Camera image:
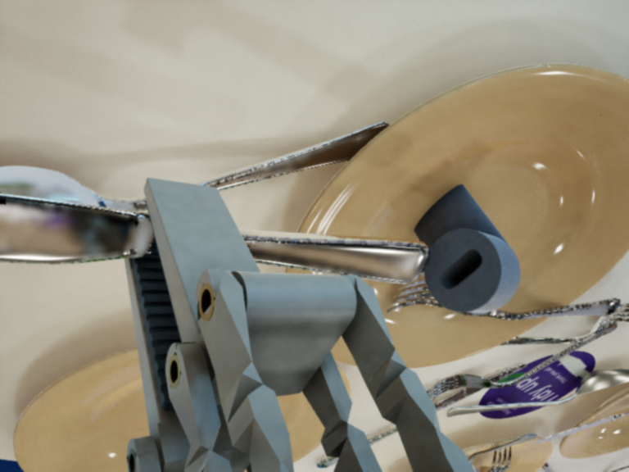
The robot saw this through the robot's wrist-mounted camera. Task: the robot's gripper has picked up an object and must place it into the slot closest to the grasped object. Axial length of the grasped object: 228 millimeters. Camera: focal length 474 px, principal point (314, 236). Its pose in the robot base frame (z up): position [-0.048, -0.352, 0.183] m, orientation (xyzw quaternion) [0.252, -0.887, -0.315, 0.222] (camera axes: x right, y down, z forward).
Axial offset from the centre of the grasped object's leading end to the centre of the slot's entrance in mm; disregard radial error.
28.1 mm
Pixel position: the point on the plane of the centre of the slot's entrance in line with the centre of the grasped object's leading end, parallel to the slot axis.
(457, 269)
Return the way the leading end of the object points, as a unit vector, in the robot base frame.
[-0.98, -0.16, -0.12]
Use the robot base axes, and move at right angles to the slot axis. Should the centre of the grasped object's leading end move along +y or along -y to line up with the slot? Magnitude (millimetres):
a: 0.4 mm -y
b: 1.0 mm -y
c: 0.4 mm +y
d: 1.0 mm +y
b
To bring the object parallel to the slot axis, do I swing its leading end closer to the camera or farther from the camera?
farther
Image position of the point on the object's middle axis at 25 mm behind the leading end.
(379, 259)
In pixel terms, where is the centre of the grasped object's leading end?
(424, 264)
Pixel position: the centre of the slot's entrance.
(460, 269)
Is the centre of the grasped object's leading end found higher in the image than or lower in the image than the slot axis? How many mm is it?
0.1 mm higher
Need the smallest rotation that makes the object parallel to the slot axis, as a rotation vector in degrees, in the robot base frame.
[2, -8, -9]
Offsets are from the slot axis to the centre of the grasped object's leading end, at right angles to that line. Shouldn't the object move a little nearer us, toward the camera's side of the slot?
Yes
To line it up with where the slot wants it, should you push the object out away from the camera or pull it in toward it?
Pull in
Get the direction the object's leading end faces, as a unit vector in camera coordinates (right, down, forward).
[0.82, 0.11, 0.56]
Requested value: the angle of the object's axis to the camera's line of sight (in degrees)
43
